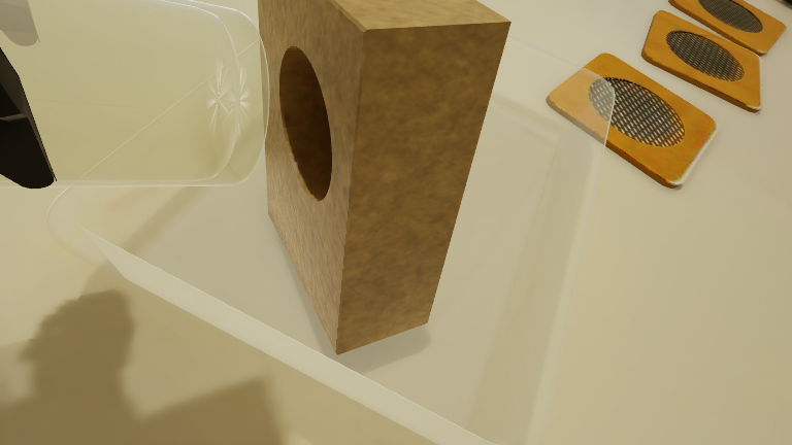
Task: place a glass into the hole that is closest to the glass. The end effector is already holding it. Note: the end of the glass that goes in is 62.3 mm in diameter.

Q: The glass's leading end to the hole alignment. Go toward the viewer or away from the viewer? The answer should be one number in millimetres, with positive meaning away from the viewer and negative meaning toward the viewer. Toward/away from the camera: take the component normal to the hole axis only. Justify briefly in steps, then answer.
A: Leading end at (240, 101), hole at (303, 126)
Gap along the axis ≈ 28.2 mm
Pushed straight in, it lands at (312, 93)
Its miss has a component of 15.0 px toward the viewer
Scale that way ≈ 0.74 px/mm
Offset = 15.0 / 0.74 = 20.3 mm
Final answer: 20.3
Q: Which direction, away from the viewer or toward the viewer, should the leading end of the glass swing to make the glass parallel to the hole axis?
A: Toward
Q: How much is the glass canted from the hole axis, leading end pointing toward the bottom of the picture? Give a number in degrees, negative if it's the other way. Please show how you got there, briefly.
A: Leading end at (240, 101)
50 mm back along its center line: (80, 86)
If it were straight, that would be at (85, 118)
The difference has a component of 31.4 px toward the top of the picture
At about 3.32 px/mm, that's 31.4 / 3.32 = 9.5 mm
Its tail end leans asin(9.5 / 50) = 11° that way, so its leading end points toward the bottom of the picture
Final answer: 11
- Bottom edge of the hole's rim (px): (315, 200)
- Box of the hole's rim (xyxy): [279, 46, 331, 201]
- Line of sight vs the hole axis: 73°
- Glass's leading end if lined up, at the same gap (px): (237, 135)
